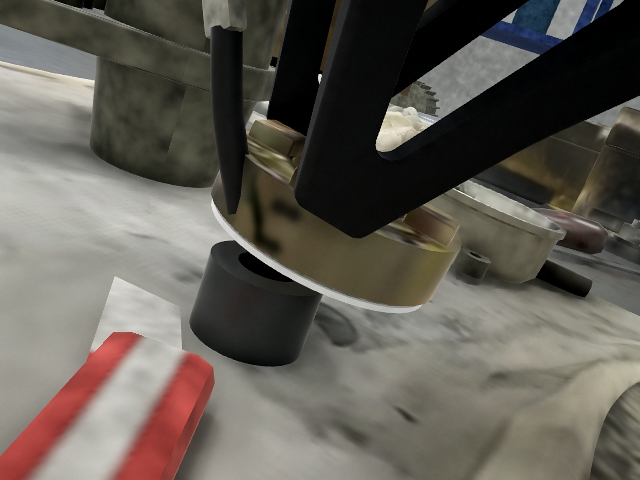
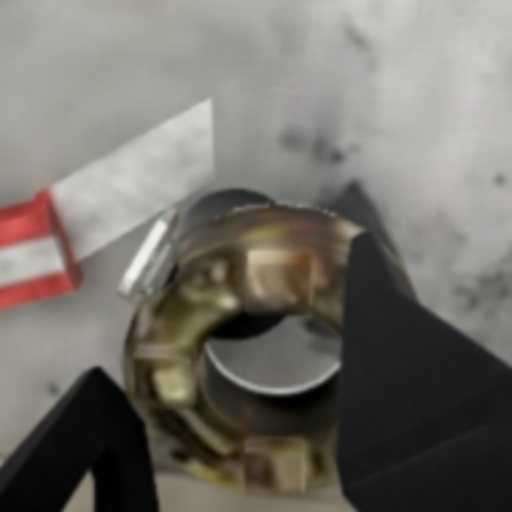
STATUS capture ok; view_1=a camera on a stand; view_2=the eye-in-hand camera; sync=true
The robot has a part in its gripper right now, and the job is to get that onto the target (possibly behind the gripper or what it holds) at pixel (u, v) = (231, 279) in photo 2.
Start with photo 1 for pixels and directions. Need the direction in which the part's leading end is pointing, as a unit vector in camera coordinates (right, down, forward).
[-0.43, 0.85, 0.31]
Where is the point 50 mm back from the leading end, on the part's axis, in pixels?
(427, 31)
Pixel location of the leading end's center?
(320, 244)
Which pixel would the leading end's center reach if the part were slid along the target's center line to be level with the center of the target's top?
(311, 269)
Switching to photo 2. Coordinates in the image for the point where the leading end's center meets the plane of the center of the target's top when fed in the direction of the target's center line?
(279, 312)
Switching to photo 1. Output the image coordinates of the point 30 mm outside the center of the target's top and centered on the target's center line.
(314, 134)
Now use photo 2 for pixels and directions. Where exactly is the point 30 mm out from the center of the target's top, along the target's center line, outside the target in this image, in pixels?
(220, 353)
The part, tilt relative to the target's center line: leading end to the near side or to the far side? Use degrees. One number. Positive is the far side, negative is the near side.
-6
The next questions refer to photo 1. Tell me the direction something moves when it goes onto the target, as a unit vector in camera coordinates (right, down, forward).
[-0.33, 0.90, 0.28]
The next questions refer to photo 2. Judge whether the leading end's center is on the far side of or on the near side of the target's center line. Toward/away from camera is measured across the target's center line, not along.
Far side
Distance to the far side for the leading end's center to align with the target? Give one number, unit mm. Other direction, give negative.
-6
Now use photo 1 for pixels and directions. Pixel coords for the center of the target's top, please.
(269, 266)
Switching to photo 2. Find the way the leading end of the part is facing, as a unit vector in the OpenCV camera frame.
[-0.02, -0.39, 0.92]
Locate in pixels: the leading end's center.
(278, 327)
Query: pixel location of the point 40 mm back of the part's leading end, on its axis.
(272, 469)
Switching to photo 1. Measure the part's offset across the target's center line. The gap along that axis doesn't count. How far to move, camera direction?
7 mm toward the camera.
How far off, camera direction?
7 mm too far from the camera.
